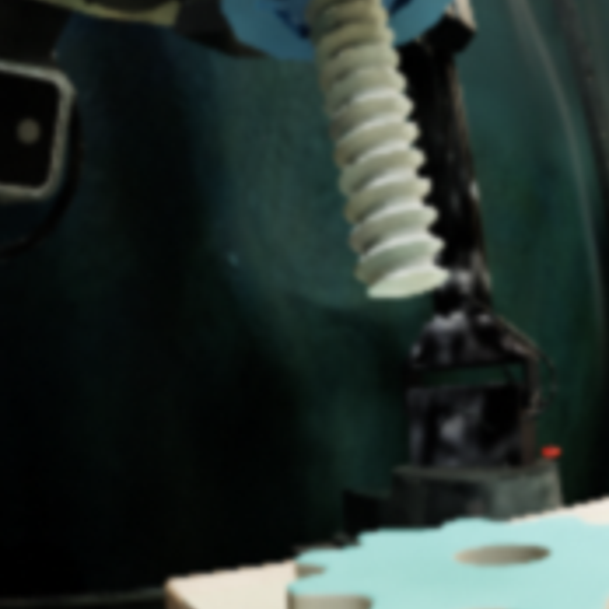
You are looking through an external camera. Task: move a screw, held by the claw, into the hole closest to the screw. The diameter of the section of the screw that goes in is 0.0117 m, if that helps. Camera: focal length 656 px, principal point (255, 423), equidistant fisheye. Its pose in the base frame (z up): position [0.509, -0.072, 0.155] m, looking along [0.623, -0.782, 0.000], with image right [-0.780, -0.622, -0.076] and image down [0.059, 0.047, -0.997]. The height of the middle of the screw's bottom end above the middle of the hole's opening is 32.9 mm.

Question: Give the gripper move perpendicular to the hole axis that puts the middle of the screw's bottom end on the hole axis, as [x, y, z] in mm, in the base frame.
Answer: [-9.3, -1.2, 0.0]

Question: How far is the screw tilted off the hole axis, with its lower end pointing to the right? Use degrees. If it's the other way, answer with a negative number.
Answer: 4

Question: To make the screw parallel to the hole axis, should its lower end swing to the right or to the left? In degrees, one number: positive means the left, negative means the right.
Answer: 4

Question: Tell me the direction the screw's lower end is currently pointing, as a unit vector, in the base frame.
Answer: [-0.08, 0.01, -1.00]

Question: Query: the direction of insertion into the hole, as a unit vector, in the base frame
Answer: [0.00, 0.00, -1.00]

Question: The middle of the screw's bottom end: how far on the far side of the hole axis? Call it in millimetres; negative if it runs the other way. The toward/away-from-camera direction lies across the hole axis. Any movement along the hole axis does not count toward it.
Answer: 2.2

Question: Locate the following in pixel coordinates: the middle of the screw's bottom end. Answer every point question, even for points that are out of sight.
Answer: (408, 289)

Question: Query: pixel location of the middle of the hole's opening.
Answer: (502, 553)

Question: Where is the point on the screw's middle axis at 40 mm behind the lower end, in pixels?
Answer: (353, 27)

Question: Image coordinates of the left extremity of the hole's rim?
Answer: (452, 556)

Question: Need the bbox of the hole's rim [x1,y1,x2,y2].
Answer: [453, 543, 551, 565]

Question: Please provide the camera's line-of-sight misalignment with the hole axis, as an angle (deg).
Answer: 77°

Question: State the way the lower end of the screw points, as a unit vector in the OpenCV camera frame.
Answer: [0.13, 0.99, -0.05]

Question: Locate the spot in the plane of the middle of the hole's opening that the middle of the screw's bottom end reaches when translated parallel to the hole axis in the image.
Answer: (428, 554)
